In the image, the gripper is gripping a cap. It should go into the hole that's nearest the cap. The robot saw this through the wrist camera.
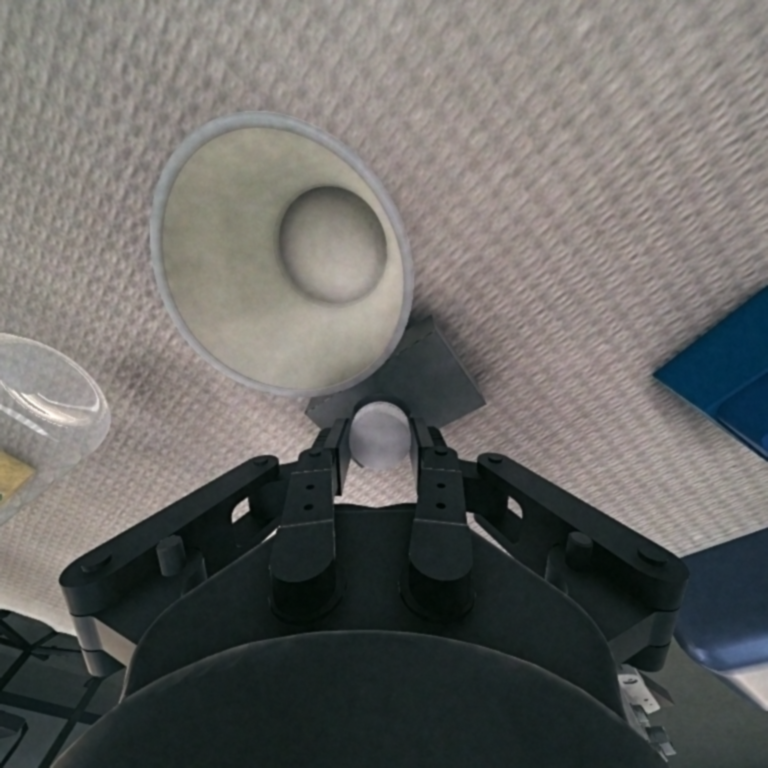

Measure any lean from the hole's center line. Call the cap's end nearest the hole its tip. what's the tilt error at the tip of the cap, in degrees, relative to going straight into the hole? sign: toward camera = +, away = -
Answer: -19°
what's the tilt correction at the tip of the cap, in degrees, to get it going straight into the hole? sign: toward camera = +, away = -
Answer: +19°
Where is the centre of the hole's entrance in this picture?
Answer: (381, 419)
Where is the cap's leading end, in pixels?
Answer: (380, 429)
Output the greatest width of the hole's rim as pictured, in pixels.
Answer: 61 px
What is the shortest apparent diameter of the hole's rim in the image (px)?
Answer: 48 px
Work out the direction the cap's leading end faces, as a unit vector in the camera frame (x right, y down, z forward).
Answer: [0.01, -0.21, 0.98]
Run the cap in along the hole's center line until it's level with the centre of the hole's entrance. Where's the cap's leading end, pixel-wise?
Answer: (381, 419)
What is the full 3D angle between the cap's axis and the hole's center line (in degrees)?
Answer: 19 deg
